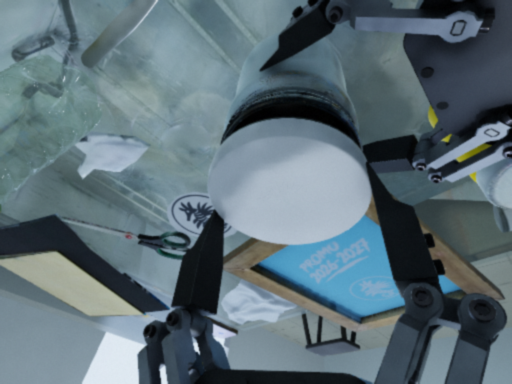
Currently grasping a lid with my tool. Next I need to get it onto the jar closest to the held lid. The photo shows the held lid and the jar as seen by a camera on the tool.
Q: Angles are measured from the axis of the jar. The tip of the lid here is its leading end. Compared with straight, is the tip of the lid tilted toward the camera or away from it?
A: The tip is tilted 3° toward the camera.

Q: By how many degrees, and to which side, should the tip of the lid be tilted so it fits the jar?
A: 2° to the left

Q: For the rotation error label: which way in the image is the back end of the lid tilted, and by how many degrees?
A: Left, 2°

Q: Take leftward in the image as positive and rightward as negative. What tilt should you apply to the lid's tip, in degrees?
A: 2°
